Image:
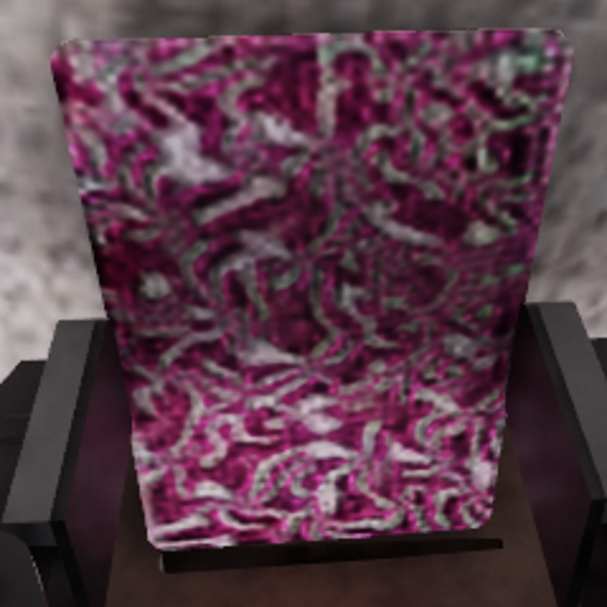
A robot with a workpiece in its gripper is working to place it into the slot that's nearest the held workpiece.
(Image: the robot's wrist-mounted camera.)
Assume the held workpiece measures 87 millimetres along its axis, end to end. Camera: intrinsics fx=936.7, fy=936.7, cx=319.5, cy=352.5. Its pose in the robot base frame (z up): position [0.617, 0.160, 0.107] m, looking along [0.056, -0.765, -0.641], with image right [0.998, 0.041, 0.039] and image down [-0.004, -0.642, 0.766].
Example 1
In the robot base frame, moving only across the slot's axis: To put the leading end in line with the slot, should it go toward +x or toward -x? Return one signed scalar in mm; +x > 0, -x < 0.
2.3

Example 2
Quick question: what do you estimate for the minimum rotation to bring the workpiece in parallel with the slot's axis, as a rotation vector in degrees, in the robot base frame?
[9, 0, -2]

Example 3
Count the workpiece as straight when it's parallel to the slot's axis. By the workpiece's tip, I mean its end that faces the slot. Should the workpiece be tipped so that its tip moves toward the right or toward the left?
Its tip should move toward the left.

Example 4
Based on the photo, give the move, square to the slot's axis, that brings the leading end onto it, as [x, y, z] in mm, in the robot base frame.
[2.3, 0.0, 0.0]

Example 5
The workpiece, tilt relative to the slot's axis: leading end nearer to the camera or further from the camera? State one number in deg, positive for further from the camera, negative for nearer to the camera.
-8.6

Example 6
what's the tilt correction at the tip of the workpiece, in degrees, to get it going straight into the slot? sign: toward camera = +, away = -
-8.6°

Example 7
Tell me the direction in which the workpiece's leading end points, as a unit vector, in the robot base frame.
[0.05, -0.99, 0.15]
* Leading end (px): (321, 538)
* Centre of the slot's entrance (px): (333, 555)
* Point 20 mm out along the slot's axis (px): (338, 494)
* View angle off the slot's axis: 27.9°
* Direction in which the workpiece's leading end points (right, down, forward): [0.01, 0.75, 0.66]
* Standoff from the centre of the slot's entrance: 5.8 mm
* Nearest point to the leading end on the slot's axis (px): (334, 538)
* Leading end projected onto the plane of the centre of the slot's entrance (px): (320, 555)
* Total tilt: 9.0°
